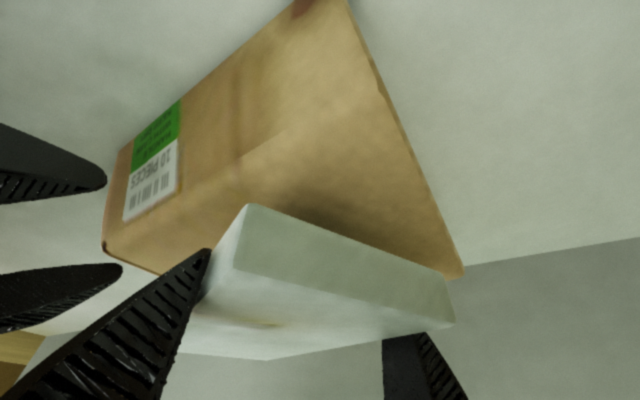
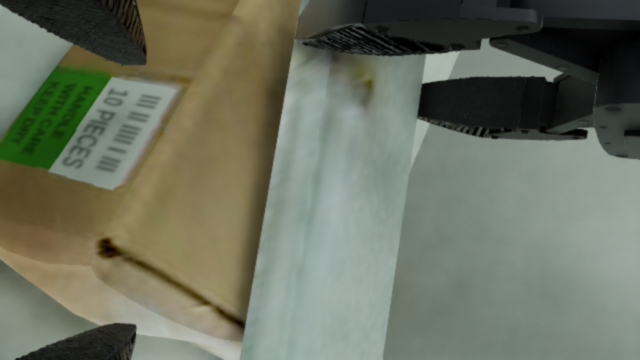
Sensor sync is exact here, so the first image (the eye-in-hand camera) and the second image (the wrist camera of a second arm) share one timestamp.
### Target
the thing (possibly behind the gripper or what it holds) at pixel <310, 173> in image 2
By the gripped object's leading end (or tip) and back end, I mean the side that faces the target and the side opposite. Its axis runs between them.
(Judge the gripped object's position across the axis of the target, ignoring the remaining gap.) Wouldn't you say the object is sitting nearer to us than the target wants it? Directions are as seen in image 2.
Yes
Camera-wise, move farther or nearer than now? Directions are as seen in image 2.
Farther
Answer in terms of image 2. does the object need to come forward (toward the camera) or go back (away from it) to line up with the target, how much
back, 16.8 mm
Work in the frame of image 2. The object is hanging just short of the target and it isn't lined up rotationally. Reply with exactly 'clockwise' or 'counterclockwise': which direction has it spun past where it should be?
counterclockwise
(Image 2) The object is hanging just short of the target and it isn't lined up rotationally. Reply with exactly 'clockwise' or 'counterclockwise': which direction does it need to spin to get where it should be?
clockwise
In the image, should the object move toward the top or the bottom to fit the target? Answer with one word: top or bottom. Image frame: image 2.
top
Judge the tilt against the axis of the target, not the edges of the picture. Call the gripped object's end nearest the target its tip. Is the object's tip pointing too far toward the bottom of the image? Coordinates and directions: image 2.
No
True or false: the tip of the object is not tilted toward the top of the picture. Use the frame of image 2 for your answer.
False
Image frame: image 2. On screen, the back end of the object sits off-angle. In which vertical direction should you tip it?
Up
